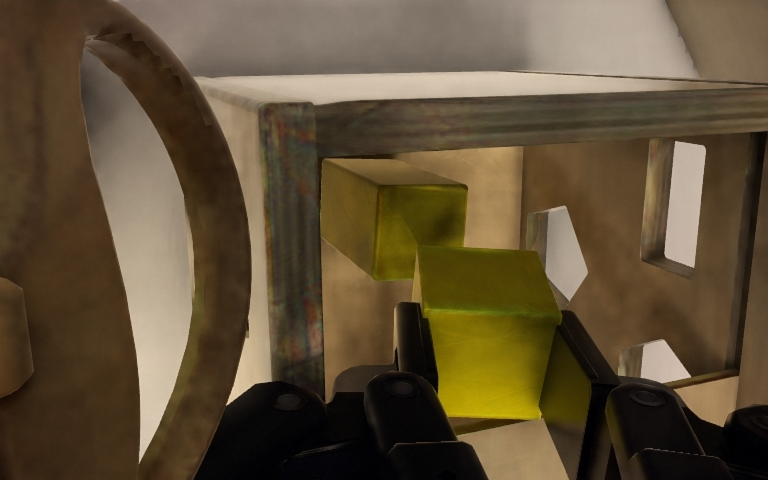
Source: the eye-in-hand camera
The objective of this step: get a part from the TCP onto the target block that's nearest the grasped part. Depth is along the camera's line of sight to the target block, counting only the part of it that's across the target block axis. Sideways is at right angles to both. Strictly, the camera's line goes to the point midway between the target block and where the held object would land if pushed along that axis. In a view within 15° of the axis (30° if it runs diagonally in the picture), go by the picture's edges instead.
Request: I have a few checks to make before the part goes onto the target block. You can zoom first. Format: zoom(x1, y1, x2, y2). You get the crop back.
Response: zoom(260, 90, 650, 480)
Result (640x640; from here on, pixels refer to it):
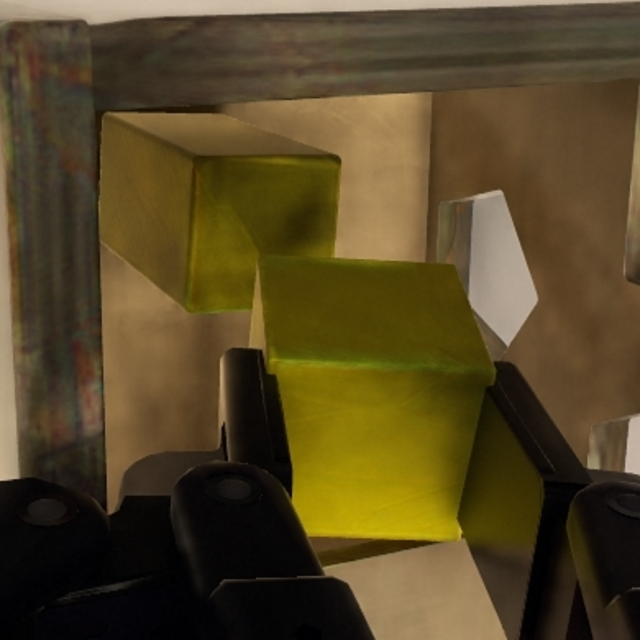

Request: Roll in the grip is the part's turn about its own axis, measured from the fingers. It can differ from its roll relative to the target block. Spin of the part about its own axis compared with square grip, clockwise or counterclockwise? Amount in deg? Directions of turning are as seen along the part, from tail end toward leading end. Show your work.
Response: Across its leading end, its midline runs from (249,335) to (440,344)
Square in the fingers, that would run from (249,334) to (440,345)
So it's rolled about 1° counterclockwise
=> counterclockwise, 1°

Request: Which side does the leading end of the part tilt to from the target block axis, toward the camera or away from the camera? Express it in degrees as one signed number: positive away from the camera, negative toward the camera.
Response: 9

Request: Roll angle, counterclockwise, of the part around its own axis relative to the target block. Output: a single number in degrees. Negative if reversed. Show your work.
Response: Across its leading end, its midline runs from (249,335) to (440,344)
Matched to the target block, that would run from (249,332) to (440,348)
So it's rolled about 3° counterclockwise
=> 3

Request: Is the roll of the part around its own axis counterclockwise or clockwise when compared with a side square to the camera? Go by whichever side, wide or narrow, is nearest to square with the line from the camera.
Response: clockwise
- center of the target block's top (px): (266,235)
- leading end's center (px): (345,340)
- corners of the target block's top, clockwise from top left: (195,156), (345,155), (332,308), (186,316)
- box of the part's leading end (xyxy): [241, 252, 456, 421]
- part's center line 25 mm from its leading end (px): (366,442)
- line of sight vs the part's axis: 34°
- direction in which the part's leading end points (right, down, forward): [-0.01, -0.48, 0.88]
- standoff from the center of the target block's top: 39.4 mm
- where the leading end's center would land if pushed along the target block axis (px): (245,275)
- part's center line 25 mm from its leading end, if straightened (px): (431,395)
